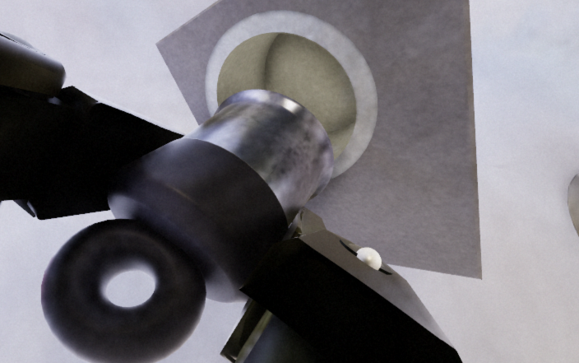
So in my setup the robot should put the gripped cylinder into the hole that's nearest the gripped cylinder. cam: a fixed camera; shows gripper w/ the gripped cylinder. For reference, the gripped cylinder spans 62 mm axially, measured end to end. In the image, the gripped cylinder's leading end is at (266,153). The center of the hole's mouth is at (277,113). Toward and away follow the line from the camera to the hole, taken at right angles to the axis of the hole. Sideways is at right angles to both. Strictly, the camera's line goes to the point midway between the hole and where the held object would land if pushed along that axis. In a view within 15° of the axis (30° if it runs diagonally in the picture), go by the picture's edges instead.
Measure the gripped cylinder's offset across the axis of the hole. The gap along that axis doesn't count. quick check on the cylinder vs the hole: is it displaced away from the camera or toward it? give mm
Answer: away from the camera, 11.2 mm
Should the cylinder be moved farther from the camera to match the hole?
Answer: No
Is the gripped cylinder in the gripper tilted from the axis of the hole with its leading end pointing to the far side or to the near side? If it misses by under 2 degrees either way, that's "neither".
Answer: neither
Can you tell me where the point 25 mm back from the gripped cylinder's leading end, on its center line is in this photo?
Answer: (217,203)
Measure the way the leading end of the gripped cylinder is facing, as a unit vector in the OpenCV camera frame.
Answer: [0.50, -0.56, 0.66]
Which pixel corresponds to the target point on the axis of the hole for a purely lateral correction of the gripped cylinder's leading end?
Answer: (272,117)
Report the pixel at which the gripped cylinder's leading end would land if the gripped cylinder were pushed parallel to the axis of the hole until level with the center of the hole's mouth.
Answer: (271,148)
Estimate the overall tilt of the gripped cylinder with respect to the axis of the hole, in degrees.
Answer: 0
